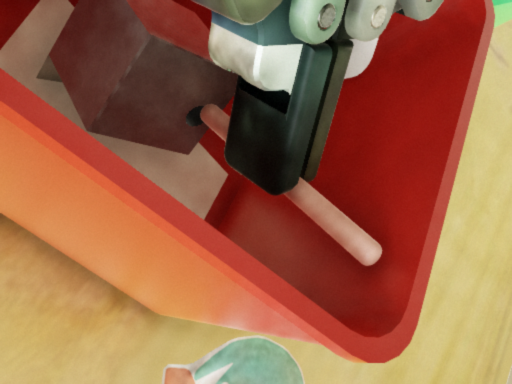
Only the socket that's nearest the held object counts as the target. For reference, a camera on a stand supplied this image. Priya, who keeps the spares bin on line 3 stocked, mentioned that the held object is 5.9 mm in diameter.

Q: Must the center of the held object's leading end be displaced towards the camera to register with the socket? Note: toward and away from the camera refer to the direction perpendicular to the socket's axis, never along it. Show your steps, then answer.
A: Leading end at (206, 110), socket at (197, 116)
Gap along the axis ≈ 2.2 mm
Pushed straight in, it lands at (202, 105)
Its miss has a component of 6.1 px towards the camera
Scale that way ≈ 2.3 px/mm
Offset = 6.1 / 2.3 = 2.7 mm
Final answer: No

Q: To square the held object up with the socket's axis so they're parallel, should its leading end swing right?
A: Yes

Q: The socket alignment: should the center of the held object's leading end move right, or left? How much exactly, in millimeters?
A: 3.0 mm left

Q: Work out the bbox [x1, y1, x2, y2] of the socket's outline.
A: [185, 105, 209, 126]

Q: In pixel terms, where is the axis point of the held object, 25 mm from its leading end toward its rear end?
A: (261, 158)

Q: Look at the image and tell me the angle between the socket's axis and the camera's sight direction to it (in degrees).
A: 49

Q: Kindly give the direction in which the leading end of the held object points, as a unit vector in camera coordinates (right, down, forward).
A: [-0.63, -0.59, 0.51]

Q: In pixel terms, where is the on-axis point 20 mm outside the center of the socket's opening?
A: (229, 162)

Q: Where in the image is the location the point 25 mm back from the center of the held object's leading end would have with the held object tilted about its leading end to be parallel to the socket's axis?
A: (247, 170)

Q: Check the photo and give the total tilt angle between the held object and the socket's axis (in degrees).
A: 11
